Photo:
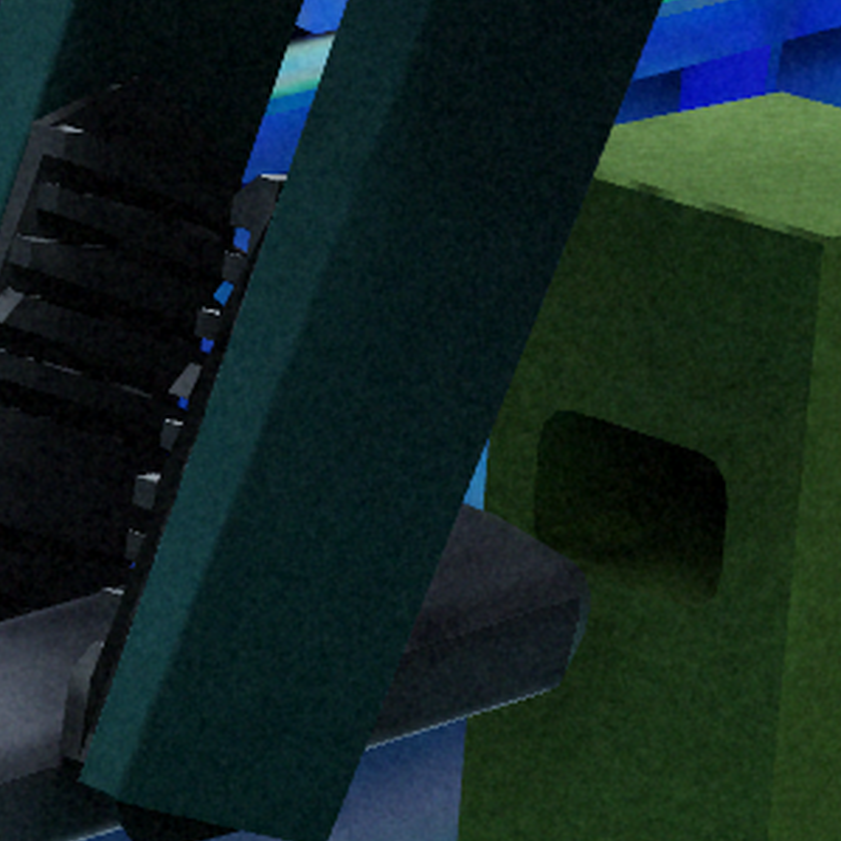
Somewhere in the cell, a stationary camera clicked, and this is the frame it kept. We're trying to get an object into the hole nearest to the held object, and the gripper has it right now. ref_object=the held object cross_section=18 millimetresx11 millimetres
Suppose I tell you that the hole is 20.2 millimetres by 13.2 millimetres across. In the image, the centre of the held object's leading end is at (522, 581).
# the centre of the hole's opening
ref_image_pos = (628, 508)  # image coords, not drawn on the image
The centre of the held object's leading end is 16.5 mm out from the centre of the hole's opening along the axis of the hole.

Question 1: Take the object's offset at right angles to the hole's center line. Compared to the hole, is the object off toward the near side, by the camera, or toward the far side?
Toward the near side, 2 mm.

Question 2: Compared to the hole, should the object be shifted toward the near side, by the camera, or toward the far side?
Toward the far side, 2 mm.

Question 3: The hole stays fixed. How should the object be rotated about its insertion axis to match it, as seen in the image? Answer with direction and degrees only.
counterclockwise 11 degrees

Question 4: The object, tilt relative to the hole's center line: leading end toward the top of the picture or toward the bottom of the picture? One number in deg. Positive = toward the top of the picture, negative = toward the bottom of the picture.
1

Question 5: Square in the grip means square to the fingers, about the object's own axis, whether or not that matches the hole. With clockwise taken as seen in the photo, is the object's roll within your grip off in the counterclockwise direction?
No

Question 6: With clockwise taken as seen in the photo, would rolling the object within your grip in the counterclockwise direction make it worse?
No
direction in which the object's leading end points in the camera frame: [0.69, -0.17, 0.70]
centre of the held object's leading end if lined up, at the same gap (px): (493, 545)
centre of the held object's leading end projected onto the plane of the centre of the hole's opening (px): (657, 543)
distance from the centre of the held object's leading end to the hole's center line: 4 mm
